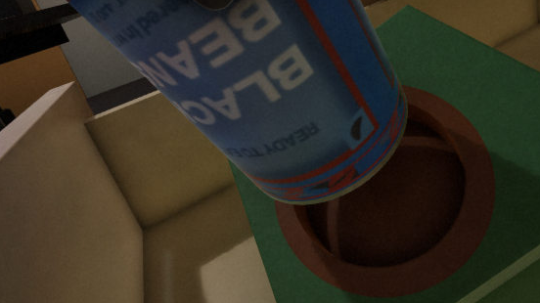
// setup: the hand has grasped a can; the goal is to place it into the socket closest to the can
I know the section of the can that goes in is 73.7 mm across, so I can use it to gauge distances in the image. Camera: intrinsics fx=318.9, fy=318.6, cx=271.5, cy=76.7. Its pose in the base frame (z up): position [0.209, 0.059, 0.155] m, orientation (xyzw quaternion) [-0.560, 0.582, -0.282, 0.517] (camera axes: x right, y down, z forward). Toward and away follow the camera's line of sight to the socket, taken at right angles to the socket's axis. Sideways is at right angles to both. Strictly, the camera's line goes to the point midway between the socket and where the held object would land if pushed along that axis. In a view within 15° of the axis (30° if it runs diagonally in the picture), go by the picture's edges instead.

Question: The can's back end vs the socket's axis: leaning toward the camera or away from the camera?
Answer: away
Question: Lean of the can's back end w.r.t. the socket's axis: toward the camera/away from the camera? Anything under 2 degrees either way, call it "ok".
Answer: away
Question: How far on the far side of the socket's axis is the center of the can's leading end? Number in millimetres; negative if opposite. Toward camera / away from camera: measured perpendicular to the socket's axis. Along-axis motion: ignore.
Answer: 17
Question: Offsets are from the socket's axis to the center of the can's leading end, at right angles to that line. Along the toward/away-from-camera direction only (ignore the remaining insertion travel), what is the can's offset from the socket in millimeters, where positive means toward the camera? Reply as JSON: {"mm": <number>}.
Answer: {"mm": -17}
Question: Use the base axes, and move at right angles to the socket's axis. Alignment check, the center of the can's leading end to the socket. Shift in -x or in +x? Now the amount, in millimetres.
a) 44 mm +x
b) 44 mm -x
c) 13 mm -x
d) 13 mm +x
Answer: c
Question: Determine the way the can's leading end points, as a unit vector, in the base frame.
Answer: [0.28, -0.23, -0.93]
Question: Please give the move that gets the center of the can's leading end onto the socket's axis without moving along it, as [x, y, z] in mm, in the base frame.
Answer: [-12.8, -10.5, -4.3]
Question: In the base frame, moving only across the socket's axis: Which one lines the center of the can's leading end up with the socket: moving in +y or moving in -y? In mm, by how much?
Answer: 10 mm -y
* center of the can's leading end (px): [320, 125]
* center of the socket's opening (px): [366, 169]
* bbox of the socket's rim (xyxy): [290, 98, 465, 267]
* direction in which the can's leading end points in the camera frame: [0.53, 0.70, 0.48]
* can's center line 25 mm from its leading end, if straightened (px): [294, 92]
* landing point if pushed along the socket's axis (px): [339, 148]
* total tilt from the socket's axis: 10 degrees
